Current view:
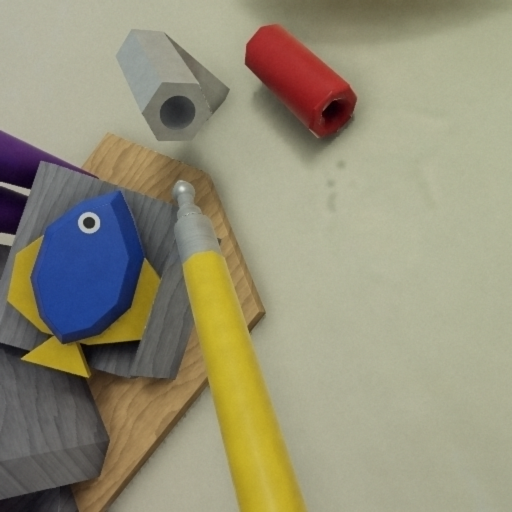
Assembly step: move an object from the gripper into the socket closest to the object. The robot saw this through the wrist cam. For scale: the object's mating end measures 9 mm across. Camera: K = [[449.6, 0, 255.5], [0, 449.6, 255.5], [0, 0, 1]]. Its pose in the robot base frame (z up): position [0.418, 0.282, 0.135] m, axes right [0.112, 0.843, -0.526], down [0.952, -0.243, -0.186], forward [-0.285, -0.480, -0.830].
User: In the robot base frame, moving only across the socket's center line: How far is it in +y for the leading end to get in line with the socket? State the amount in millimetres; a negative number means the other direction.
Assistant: 8

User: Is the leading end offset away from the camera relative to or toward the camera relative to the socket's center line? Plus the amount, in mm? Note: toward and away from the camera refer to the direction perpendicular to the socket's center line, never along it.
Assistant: Away, 4 mm

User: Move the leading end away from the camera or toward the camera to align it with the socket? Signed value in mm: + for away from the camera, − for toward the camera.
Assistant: -4

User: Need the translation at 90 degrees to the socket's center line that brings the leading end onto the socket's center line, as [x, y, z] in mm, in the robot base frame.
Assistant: [-4.2, 7.9, 0.1]

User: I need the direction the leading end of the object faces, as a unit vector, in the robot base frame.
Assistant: [-0.89, -0.38, -0.26]

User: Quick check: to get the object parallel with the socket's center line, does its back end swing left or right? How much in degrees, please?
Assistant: Right, 6°

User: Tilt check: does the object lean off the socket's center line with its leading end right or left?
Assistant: Right

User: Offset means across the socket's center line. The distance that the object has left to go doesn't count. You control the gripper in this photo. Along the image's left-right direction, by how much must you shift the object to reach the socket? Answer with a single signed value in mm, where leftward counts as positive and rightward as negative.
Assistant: -8 mm

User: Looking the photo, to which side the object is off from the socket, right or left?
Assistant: Left

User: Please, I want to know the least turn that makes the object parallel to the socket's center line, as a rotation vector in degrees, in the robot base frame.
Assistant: [-2, 2, 5]

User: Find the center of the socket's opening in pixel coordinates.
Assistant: (177, 113)

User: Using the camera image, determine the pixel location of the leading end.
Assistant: (180, 182)

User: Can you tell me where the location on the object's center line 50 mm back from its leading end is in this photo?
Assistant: (225, 342)

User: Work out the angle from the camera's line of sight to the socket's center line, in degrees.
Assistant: 30°

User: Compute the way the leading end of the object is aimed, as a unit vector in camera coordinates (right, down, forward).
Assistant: [-0.28, -0.71, 0.65]

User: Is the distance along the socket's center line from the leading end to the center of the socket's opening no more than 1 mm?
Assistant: No

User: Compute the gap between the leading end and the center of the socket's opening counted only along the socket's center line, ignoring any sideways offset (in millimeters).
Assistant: 24 mm

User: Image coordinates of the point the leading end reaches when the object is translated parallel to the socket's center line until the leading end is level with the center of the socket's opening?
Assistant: (158, 136)

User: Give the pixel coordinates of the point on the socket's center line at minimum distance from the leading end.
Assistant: (202, 157)

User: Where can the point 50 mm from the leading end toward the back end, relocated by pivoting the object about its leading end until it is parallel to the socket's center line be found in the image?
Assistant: (251, 332)
